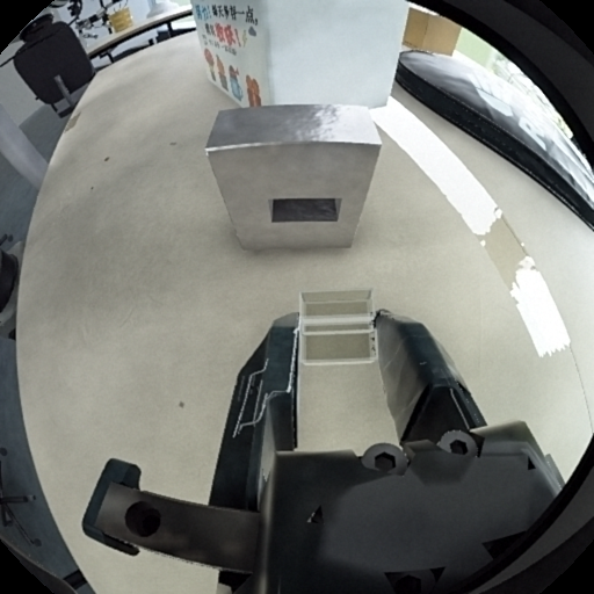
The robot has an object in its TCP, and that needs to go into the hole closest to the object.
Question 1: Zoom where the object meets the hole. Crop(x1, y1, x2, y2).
crop(140, 110, 420, 390)
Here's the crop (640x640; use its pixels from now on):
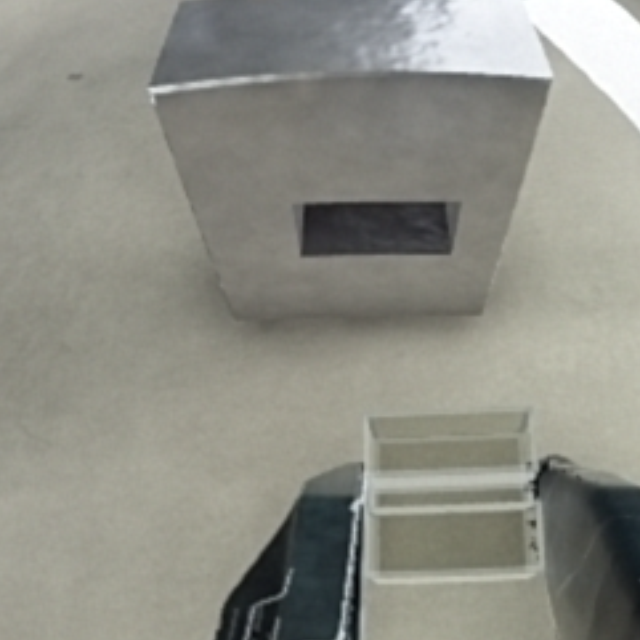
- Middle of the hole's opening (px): (376, 229)
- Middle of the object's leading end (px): (448, 423)
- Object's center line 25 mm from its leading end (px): (453, 562)
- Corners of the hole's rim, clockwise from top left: (292, 203), (461, 201), (451, 254), (300, 257)
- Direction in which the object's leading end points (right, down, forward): [0.00, -0.95, 0.32]
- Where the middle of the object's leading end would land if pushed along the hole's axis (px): (435, 262)
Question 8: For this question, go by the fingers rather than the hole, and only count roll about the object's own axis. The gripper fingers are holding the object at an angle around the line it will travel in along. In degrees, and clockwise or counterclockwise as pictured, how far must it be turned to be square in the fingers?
7 degrees, clockwise
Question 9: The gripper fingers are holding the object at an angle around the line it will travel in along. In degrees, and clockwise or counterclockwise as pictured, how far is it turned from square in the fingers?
7 degrees, counterclockwise
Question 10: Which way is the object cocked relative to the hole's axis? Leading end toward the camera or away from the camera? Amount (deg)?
Toward, 1 degree
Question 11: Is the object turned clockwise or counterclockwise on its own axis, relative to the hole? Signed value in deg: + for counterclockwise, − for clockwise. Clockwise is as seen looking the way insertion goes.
7
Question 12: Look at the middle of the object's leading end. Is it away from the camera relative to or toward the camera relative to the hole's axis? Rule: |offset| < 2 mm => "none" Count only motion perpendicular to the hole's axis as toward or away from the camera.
Away
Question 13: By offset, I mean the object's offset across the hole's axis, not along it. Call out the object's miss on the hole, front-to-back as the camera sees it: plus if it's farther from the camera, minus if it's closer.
+11.9 mm
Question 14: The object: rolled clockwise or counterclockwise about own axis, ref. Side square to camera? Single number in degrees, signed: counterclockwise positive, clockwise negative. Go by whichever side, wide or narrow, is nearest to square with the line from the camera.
-1
